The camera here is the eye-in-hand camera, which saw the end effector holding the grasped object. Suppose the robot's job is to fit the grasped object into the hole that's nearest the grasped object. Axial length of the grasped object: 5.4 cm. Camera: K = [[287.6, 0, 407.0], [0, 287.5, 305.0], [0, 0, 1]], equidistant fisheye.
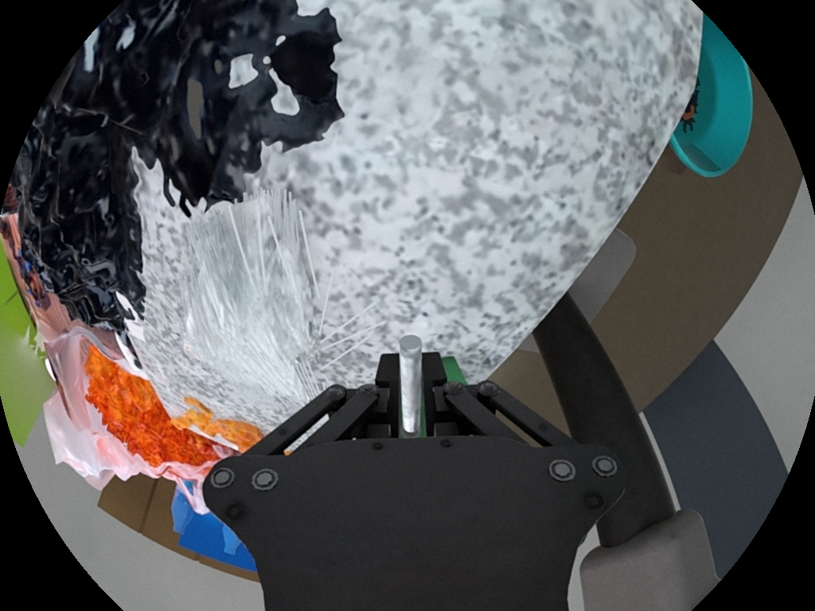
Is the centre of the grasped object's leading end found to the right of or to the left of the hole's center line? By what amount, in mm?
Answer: right, 0.4 mm
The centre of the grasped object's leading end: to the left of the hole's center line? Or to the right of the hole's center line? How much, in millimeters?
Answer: right, 0.4 mm
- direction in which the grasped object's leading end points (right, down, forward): [0.02, 0.83, 0.56]
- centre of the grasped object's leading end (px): [411, 425]
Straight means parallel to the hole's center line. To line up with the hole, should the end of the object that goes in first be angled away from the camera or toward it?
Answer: away
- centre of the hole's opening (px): [410, 429]
